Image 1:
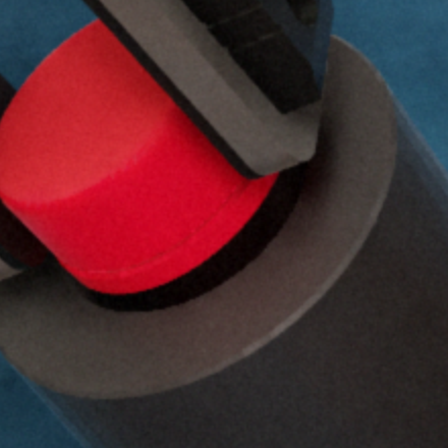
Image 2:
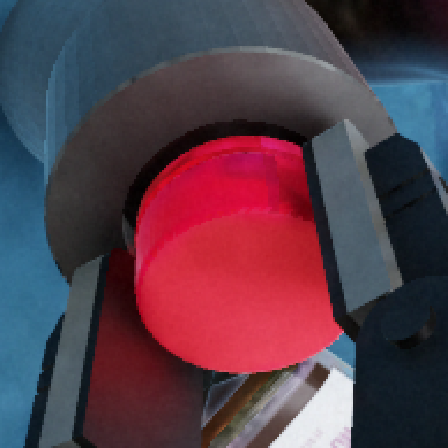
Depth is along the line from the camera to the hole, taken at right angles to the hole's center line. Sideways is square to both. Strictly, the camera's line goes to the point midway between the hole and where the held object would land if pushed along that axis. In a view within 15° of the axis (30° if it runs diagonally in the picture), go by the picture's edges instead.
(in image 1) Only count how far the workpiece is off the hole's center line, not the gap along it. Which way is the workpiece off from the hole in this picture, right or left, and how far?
Right, 0.7 mm

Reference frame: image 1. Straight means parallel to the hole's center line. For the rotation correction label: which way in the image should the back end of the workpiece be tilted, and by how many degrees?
Right, 4°

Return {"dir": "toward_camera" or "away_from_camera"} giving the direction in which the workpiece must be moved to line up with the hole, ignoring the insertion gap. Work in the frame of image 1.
{"dir": "away_from_camera"}

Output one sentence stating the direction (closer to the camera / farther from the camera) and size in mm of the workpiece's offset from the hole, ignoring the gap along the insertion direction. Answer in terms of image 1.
The workpiece is 1.4 mm closer to the camera.

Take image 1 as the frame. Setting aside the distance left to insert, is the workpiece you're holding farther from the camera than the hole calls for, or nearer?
Nearer

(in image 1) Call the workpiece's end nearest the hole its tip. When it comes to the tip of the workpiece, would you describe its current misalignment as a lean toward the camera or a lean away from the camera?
Toward

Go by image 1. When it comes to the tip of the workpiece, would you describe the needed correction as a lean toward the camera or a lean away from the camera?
Away
